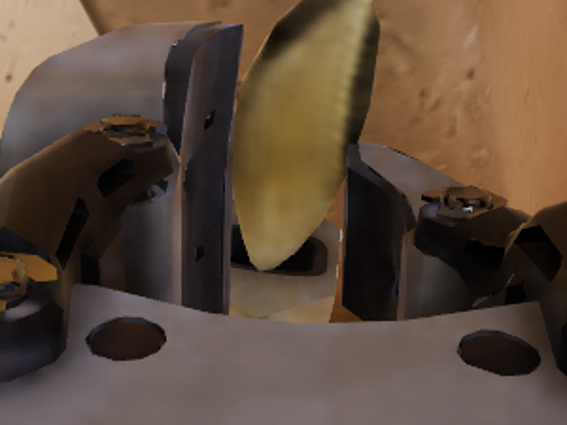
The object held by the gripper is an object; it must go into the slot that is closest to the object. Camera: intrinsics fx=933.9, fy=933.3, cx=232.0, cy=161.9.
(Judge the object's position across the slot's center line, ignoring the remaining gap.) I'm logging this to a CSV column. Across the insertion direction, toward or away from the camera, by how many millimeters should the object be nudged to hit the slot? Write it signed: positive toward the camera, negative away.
-5
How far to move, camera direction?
5 mm away from the camera.
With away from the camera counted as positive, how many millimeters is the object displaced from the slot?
-5 mm
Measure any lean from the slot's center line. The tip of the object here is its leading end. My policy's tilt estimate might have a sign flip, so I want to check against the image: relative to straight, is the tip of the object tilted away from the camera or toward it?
The tip is tilted toward the camera.
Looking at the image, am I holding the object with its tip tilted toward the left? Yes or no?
Yes
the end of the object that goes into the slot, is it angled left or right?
left
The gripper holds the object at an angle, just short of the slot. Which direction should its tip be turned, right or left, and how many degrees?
Right, 5 degrees
